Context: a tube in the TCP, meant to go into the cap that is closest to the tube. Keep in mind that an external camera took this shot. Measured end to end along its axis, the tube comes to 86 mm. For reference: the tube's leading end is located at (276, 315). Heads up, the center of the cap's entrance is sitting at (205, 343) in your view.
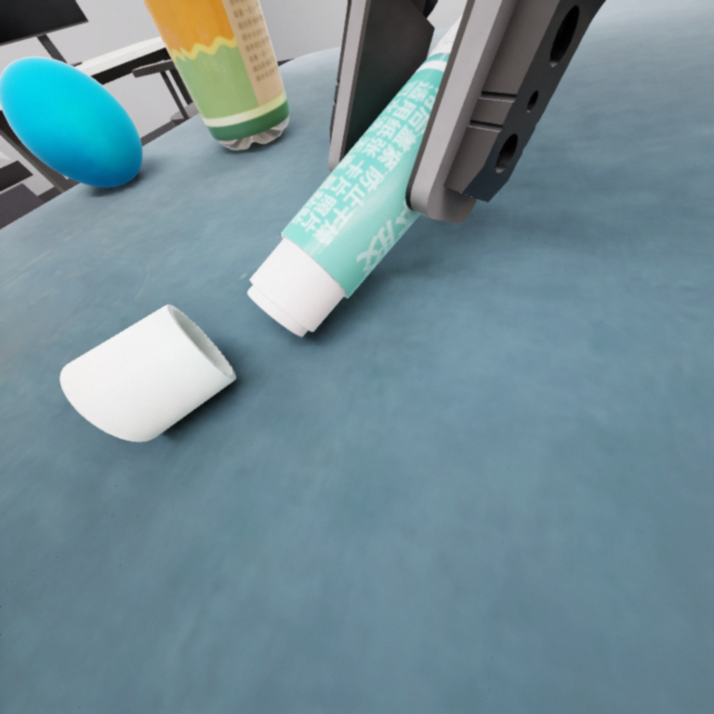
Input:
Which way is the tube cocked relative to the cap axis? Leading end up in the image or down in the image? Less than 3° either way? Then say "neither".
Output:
down
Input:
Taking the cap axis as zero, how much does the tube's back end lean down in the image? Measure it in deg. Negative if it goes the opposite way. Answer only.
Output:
-15
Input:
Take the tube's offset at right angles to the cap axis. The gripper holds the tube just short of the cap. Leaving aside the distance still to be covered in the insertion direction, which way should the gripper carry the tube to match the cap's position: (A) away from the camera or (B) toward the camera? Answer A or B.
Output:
A
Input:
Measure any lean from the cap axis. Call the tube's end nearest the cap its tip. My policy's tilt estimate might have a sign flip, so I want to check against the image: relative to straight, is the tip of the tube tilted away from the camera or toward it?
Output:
The tip is tilted away from the camera.
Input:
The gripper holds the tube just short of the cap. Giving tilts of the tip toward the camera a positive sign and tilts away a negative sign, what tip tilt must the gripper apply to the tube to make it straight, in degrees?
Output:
+12°
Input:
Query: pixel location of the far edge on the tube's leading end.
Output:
(276, 311)
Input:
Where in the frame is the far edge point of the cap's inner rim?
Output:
(210, 340)
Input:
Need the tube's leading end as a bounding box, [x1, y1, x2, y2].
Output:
[246, 292, 302, 337]
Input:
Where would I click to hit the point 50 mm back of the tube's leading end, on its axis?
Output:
(394, 175)
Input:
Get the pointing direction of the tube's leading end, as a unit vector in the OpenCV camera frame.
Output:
[-0.66, 0.75, 0.04]
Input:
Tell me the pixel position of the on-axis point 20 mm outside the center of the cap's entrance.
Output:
(267, 302)
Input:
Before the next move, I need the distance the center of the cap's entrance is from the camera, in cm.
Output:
8.1 cm
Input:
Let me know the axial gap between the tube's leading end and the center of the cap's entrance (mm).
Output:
19.4 mm
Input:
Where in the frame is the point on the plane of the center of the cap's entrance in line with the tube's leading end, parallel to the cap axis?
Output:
(213, 357)
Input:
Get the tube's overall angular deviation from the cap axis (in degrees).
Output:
19°
